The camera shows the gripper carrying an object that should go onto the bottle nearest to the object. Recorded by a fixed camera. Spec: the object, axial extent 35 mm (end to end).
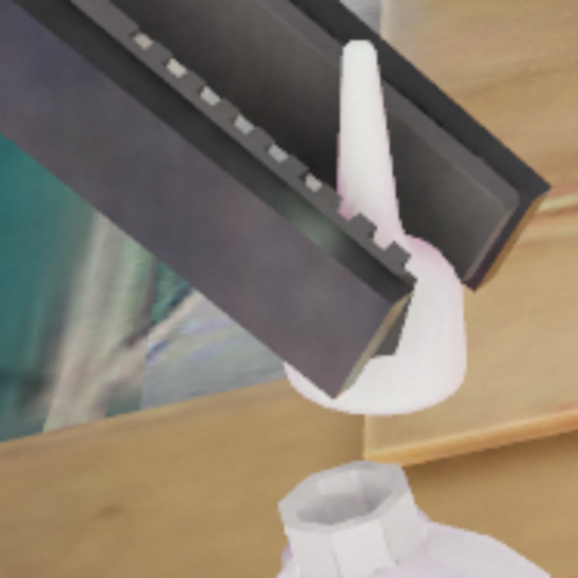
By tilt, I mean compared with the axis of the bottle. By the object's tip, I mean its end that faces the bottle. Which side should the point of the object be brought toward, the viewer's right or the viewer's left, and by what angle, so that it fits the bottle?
The viewer's right, 11°
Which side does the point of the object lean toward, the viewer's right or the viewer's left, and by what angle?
The viewer's left, 11°
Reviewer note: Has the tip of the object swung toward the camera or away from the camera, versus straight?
The tip has swung 9° away from the camera.
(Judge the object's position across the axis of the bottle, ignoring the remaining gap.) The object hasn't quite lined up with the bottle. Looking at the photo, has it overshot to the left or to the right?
It has overshot to the right.
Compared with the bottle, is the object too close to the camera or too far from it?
Too far
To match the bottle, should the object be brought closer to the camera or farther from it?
Closer
